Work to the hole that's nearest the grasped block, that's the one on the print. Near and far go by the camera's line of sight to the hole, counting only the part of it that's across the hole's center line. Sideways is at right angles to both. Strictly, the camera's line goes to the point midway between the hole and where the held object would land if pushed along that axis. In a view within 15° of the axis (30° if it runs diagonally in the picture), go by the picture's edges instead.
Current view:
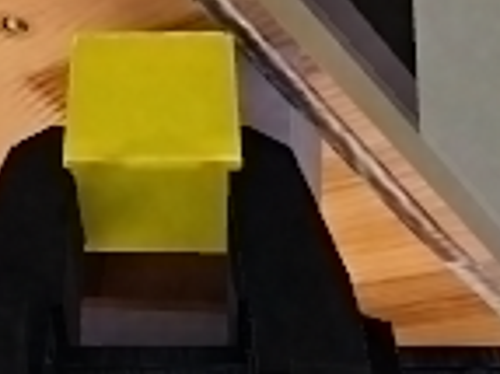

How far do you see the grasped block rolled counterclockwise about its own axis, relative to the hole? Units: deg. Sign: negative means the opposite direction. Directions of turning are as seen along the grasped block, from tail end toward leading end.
8
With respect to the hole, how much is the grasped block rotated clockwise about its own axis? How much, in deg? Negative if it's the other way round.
-8
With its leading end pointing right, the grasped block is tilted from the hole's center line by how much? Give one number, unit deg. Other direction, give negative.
-13
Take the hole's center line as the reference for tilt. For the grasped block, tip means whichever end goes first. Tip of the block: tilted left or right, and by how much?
Left by 13°
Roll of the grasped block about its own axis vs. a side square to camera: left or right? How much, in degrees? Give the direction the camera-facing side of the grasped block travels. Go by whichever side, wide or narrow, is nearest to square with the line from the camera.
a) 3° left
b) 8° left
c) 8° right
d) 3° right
a
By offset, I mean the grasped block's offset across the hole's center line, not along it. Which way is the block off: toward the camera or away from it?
Away from the camera, 3.6 mm.
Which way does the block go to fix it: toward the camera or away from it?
Toward the camera, 3.6 mm.
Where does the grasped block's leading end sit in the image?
x=155, y=187
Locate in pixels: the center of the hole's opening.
x=160, y=218
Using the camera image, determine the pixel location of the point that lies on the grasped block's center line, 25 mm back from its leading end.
x=151, y=104
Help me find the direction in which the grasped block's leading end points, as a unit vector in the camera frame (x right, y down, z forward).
[0.08, 0.71, 0.70]
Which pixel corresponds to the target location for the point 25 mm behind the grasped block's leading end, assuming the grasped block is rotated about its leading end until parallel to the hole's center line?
x=118, y=111
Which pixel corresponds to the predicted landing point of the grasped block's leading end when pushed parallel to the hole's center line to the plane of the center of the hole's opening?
x=161, y=200
